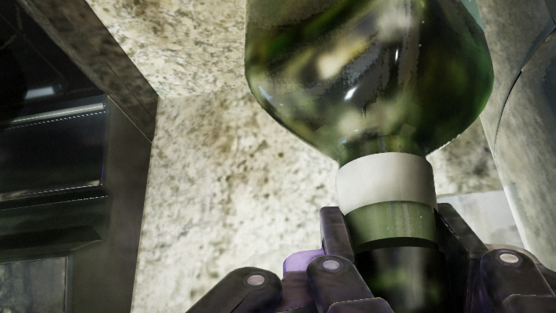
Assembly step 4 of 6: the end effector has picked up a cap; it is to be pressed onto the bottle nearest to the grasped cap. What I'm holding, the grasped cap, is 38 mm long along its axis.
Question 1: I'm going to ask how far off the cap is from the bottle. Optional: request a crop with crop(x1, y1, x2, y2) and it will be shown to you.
crop(350, 163, 500, 313)
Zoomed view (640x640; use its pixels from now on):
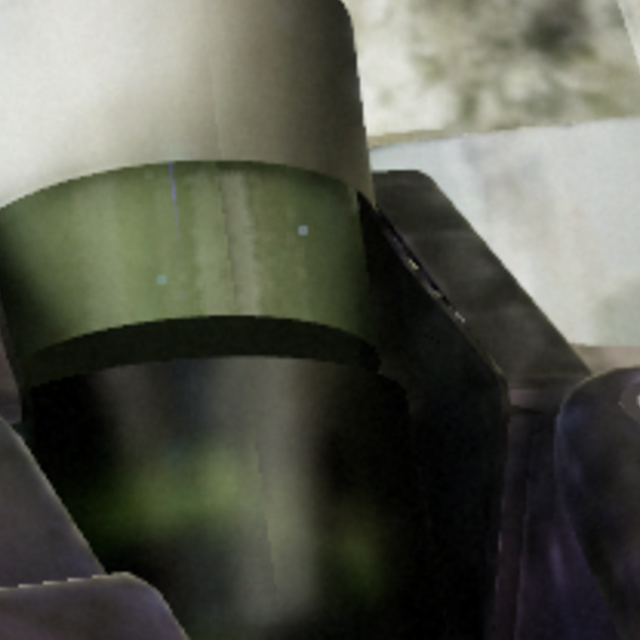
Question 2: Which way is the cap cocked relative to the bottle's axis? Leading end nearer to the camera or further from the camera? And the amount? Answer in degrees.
2° nearer
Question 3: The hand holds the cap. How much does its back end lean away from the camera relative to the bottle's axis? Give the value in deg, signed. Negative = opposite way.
2
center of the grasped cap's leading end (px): (185, 420)
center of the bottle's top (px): (184, 382)
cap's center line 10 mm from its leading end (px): (203, 563)
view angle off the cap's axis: 75°
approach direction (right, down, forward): [-0.01, -0.87, 0.49]
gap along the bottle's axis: 2.6 mm
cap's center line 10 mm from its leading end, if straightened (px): (204, 562)
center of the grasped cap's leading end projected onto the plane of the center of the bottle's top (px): (181, 384)
